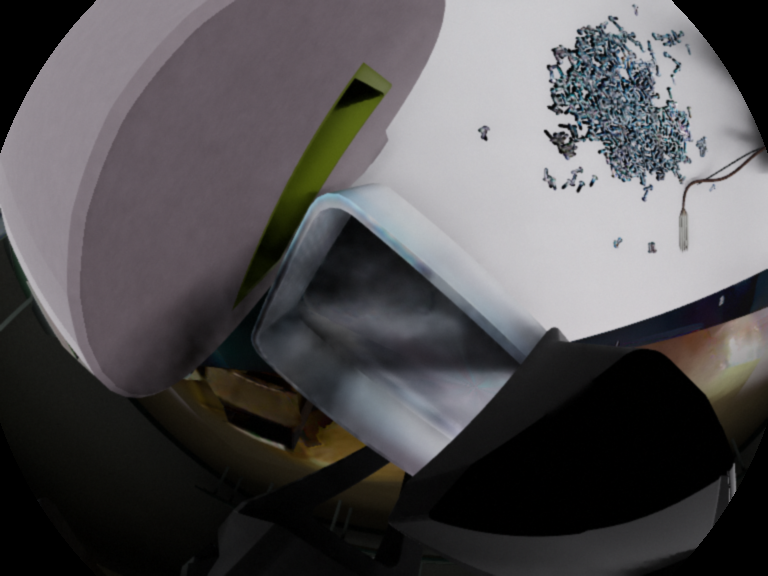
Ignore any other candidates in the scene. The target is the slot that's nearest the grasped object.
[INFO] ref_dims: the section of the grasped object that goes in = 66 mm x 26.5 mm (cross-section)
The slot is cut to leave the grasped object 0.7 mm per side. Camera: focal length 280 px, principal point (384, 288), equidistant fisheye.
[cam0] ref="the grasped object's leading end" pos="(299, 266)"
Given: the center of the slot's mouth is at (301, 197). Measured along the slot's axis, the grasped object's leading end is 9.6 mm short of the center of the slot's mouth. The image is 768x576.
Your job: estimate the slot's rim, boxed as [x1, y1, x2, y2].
[236, 78, 385, 302]
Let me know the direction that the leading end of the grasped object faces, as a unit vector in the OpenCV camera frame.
[-0.76, -0.65, 0.00]
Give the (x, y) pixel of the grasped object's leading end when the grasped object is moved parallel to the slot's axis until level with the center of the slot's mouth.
(275, 248)
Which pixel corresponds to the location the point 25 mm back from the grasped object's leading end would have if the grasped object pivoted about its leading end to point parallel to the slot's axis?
(365, 313)
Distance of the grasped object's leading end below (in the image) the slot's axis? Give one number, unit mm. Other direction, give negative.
15.9
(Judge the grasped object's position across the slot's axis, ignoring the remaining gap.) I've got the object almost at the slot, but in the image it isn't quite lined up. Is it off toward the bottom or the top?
bottom
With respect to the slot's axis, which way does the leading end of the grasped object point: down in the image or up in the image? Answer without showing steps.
up
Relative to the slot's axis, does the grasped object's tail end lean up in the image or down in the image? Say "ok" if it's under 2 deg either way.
down
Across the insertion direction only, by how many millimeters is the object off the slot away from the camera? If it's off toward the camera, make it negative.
+12.3 mm
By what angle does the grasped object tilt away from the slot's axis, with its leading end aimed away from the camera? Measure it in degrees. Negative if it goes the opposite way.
10.6
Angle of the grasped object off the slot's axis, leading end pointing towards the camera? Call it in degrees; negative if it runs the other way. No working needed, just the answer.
-10.6
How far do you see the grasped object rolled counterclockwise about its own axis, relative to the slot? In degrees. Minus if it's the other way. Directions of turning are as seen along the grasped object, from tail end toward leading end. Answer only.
0.3
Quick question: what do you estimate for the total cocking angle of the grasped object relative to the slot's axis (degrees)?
11.5
